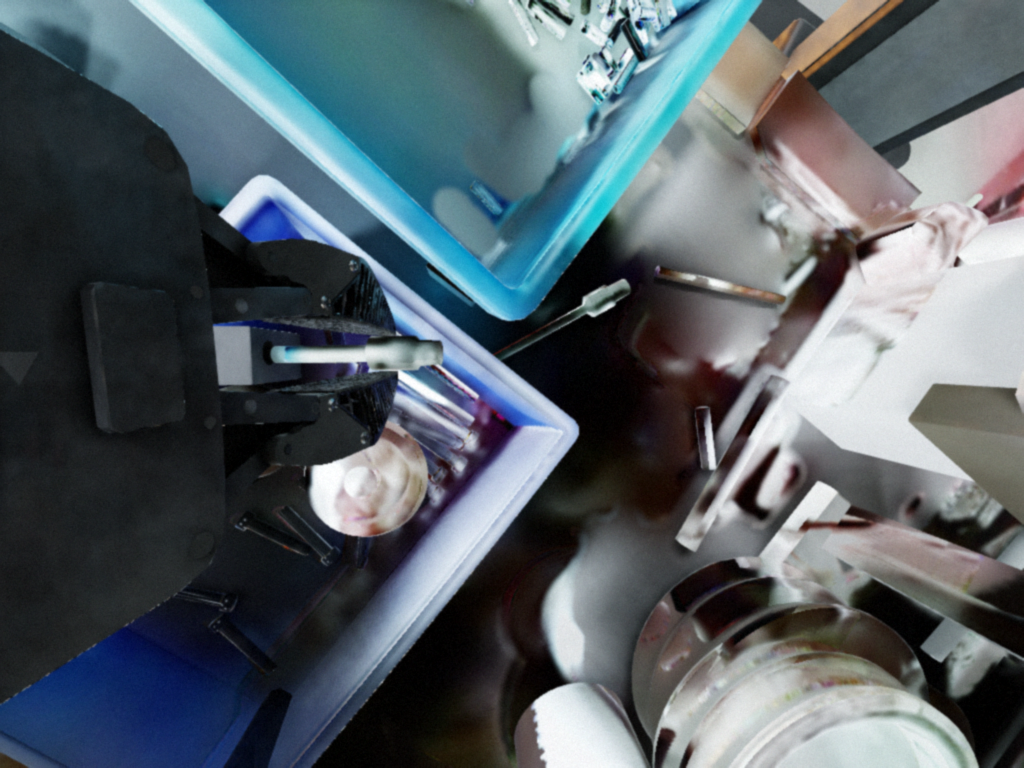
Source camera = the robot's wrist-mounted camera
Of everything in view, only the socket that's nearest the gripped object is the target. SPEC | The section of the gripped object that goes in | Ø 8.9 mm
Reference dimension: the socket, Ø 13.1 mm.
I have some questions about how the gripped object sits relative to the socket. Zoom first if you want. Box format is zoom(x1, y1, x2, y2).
zoom(230, 280, 350, 400)
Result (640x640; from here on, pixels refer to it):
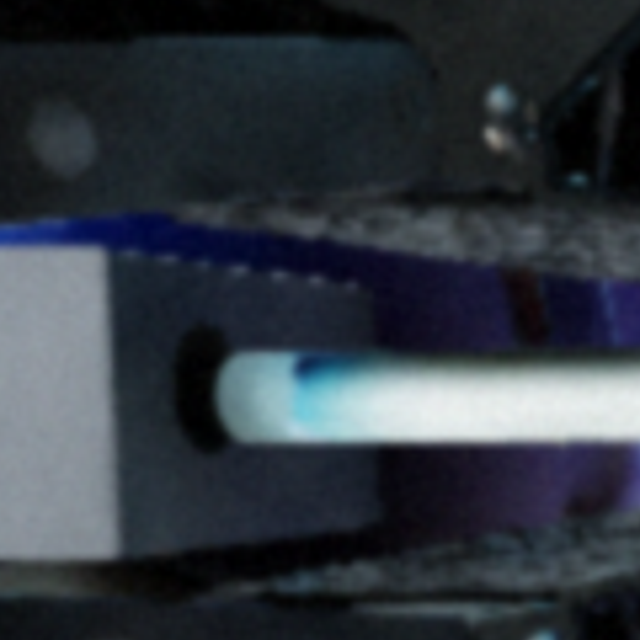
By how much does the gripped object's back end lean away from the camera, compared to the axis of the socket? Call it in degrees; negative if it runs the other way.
-11
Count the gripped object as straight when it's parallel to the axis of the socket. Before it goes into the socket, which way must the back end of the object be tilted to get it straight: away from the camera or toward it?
The back end must be tilted 11° away from the camera.
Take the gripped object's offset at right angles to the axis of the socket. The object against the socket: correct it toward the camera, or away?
away
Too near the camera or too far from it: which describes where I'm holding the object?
Too near the camera.
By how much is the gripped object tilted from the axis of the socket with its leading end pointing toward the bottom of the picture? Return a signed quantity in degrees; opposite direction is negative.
+1
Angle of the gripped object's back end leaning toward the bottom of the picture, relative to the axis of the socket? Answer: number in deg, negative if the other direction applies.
-1
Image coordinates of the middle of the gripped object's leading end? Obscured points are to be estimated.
(247, 398)
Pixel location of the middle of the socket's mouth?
(207, 388)
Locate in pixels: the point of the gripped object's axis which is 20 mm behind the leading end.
(442, 395)
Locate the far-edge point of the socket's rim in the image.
(240, 388)
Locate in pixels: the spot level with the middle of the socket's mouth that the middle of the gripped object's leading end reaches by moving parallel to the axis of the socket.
(195, 397)
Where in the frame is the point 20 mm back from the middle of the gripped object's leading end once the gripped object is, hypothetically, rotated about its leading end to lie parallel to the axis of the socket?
(460, 398)
